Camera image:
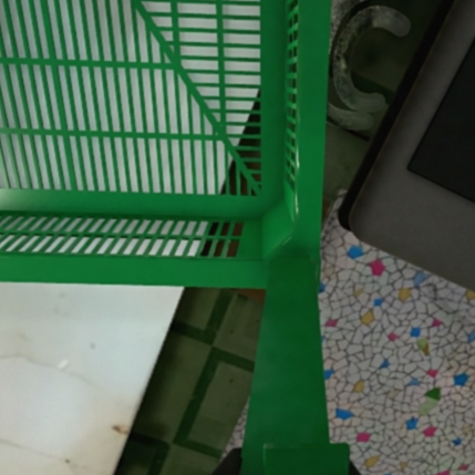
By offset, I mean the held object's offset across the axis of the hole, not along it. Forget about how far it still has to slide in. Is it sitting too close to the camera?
Yes
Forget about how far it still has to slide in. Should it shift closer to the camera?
No
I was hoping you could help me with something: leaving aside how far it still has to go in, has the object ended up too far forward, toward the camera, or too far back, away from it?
forward
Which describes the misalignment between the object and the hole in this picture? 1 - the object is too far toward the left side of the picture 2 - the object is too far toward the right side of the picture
1
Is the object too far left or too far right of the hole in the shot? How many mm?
Left, 3.2 mm
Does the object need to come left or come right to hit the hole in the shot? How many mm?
Right, 3.2 mm
